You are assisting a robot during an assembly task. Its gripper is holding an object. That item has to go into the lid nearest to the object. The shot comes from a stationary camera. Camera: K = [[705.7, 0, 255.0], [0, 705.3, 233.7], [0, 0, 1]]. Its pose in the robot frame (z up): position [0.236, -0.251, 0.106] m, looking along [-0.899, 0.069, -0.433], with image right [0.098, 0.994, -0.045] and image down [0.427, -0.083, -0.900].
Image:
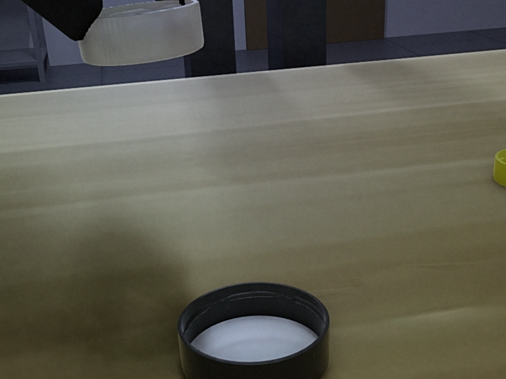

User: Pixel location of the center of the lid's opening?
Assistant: [253, 318]
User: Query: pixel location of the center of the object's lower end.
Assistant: [144, 54]
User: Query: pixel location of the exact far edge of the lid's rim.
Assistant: [247, 283]
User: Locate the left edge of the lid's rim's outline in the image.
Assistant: [181, 325]
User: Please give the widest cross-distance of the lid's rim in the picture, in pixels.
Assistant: 144
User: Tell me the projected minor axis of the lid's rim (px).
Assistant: 78
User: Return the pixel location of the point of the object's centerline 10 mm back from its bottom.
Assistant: [137, 12]
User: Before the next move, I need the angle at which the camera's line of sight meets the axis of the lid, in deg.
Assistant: 57.5
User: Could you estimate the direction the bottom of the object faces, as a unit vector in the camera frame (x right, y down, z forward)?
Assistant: [0.10, 0.91, 0.40]
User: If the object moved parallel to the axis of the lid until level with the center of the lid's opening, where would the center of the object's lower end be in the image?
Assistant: [172, 310]
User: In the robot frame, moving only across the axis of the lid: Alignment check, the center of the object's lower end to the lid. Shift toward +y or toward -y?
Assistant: +y
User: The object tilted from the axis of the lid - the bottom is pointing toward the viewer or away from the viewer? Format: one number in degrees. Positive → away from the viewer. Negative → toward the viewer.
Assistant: -2.5
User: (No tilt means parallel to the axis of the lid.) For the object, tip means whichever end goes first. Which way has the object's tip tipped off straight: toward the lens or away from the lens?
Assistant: Toward the lens, by 2.5°.
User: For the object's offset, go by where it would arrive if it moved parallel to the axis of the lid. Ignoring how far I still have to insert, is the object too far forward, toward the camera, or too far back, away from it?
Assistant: It's too far back.
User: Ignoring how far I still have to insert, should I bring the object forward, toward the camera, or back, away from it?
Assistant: I should bring it forward.
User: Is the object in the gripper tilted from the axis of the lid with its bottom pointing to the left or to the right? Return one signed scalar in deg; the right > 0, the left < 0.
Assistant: 3.2
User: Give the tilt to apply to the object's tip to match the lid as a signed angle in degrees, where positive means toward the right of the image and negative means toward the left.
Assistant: -3.2°
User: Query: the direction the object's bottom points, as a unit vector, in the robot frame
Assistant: [0.04, 0.06, -1.00]
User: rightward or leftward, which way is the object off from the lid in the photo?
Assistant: leftward
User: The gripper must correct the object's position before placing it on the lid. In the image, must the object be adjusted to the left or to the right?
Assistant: To the right
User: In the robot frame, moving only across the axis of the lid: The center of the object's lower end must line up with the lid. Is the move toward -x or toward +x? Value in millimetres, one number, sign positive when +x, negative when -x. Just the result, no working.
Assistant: 9
